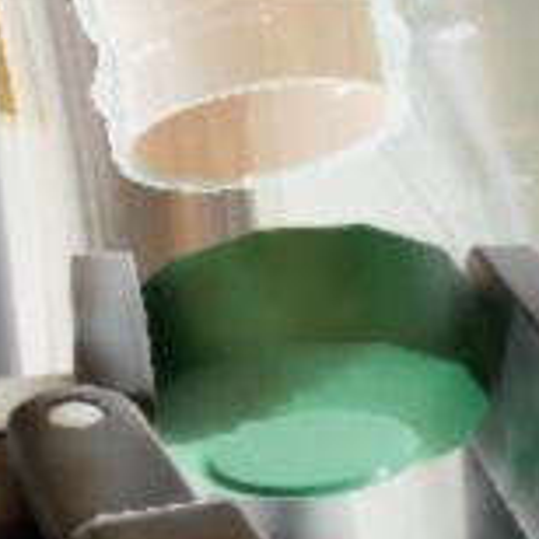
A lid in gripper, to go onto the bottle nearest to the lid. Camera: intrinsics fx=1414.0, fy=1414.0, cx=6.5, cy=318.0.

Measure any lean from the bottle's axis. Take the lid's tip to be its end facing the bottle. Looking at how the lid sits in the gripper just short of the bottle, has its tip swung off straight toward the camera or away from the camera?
Its tip has swung 16° away from the camera.
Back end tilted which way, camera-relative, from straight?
Toward the camera.
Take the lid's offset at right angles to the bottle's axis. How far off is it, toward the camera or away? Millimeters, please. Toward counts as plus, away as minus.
-3.0 mm
